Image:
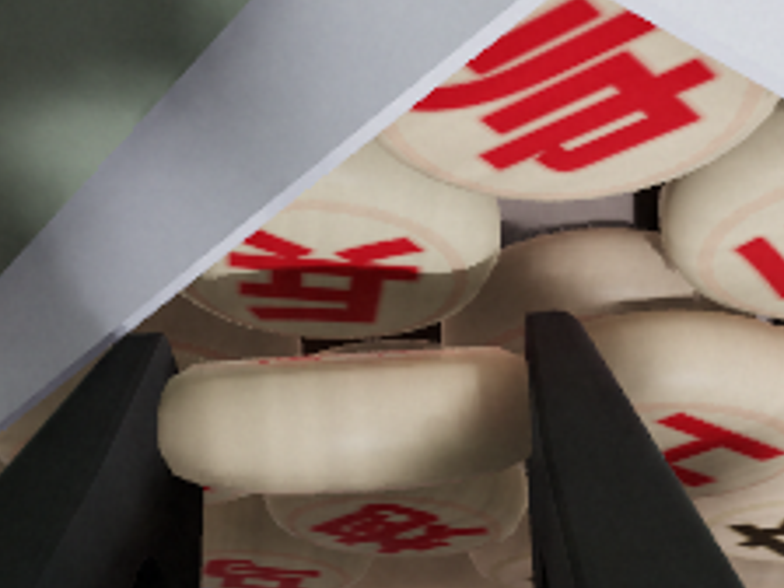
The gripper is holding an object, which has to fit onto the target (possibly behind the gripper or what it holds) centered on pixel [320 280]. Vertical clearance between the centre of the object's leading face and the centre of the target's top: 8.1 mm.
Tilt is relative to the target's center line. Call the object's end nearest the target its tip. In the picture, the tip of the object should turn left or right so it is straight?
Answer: right
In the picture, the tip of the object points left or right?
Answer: left
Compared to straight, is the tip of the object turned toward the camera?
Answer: Yes
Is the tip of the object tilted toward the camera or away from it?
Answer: toward
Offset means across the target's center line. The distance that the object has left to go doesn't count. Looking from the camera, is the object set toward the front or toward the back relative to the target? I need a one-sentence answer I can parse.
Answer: It is set toward the front.
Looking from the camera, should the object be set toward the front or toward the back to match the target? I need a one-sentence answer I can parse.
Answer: It should be set toward the back.
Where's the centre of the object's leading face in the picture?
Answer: [346, 355]
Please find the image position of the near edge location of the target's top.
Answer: [323, 191]
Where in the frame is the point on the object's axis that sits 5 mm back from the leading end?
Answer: [350, 428]
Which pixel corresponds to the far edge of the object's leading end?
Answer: [336, 353]
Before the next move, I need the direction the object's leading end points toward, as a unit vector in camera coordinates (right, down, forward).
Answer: [-0.06, -1.00, -0.04]
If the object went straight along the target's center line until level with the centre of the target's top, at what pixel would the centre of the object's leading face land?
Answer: [352, 252]
